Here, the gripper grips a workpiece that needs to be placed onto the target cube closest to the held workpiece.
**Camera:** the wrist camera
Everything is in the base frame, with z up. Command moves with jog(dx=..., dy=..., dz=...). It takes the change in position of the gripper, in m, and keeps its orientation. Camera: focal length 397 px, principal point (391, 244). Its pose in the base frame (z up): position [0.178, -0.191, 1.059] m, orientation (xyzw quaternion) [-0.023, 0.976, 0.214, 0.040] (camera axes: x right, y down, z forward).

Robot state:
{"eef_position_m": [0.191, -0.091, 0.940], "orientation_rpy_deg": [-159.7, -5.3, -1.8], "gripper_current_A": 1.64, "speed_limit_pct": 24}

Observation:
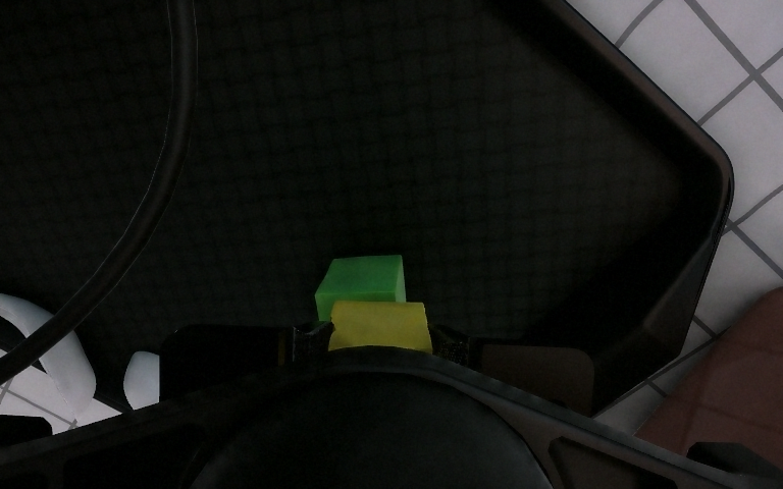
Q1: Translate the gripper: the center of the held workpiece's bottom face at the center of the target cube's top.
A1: jog(dx=0.010, dy=0.003, dz=-0.010)
